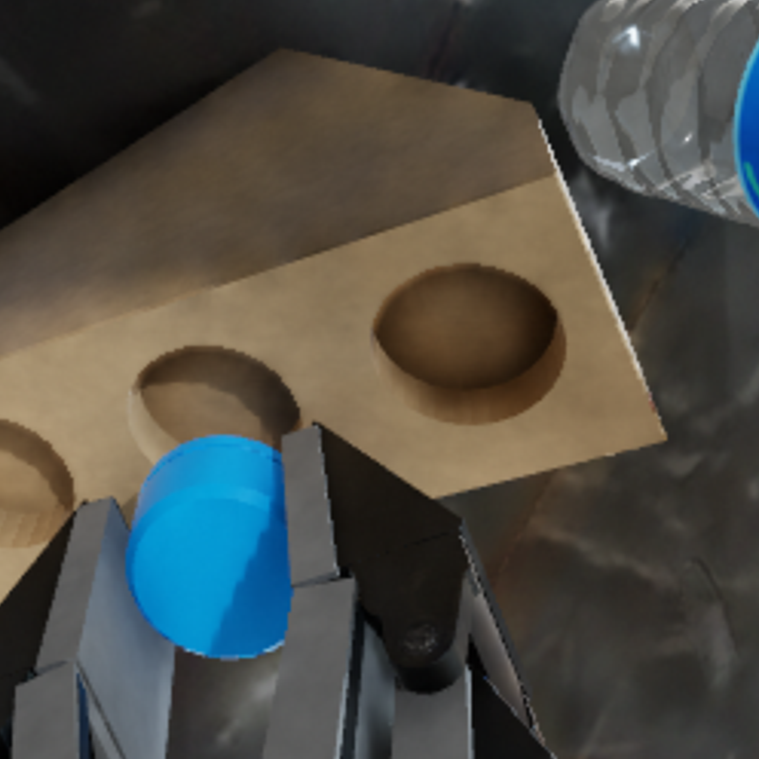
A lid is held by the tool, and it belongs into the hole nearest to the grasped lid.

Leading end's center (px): x=227, y=517
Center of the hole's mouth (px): x=213, y=420
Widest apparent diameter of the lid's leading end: 184 px
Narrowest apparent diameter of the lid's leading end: 162 px
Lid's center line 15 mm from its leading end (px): x=221, y=576
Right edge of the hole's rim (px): x=300, y=440
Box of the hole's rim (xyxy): [127, 346, 301, 490]
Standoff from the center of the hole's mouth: 14.0 mm
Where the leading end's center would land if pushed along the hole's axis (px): x=237, y=459

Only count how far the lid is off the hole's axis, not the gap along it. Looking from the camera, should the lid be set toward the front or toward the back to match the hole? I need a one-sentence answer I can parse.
It should be set toward the front.

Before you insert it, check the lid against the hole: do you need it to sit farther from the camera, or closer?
Closer

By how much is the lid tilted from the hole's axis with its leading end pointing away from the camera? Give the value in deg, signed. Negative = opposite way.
10

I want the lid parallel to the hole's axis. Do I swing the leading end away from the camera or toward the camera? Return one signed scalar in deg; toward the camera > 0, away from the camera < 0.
10
